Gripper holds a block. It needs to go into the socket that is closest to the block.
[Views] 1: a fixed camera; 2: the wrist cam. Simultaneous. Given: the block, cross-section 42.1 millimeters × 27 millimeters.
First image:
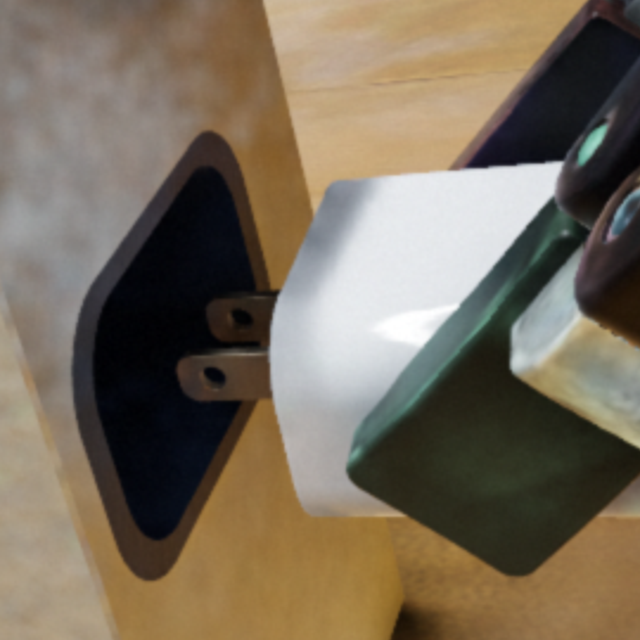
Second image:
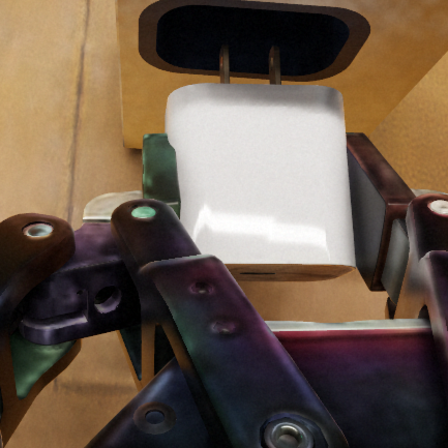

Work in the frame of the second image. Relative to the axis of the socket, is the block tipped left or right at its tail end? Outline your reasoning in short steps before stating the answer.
Leading end at (248, 48)
50 mm back along its center line: (256, 241)
If it were straight, that would be at (242, 241)
The difference has a component of 13.8 px right
At about 4.31 px/mm, that's 13.8 / 4.31 = 3.2 mm
Its tail end leans asin(3.2 / 50) = 4° that way, so its leading end points left
Answer: right

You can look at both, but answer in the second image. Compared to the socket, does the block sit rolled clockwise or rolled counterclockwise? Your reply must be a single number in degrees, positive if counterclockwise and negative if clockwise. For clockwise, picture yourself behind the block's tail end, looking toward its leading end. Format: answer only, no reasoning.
-1

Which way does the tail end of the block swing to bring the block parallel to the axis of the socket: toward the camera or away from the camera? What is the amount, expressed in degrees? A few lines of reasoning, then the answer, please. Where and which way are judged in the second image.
If it were straight, the block would be seen about 61° from end-on
It's seen about 62° from end-on
Its tail end leans 62 - 61 = 1° away from the camera, so its leading end points toward the camera
Answer: 1° toward

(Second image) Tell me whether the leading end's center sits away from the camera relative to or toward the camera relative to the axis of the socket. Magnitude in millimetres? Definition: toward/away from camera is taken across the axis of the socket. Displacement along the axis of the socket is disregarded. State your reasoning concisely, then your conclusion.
The second image: leading end at (248, 48), socket at (248, 43)
The first image: leading end at (194, 346), socket at (186, 344)
Let g be the gap along the axis, d the offset away from the second image's camera, and s the offset to the right in the second image
s ≈ 0.0 mm
In the second image it looks 1.1 mm out along the axis: 0.87 g + 0.49 d = 1.1
In the first image it looks 0.3 mm across the axis (down is positive): 0.74 d - 0.67 s = 0.3
Solving: g = 1.0 mm, d = 0.4 mm
Answer: 0.4 mm away

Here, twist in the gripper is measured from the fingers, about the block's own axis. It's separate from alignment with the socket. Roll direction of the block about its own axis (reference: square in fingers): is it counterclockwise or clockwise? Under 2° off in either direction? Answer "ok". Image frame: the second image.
ok
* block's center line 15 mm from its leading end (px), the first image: (316, 341)
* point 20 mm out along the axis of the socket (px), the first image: (346, 342)
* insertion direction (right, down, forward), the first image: [-0.89, 0.04, 0.46]
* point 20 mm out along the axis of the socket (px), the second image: (246, 117)
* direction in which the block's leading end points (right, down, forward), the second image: [0.00, -0.97, 0.24]
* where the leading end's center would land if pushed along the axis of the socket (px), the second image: (248, 44)
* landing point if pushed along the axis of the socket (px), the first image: (186, 346)

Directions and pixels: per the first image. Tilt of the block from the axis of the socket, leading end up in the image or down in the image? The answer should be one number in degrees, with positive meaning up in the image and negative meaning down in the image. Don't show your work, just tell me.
-2

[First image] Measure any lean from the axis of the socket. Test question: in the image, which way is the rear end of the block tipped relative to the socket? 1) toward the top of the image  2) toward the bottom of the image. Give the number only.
1
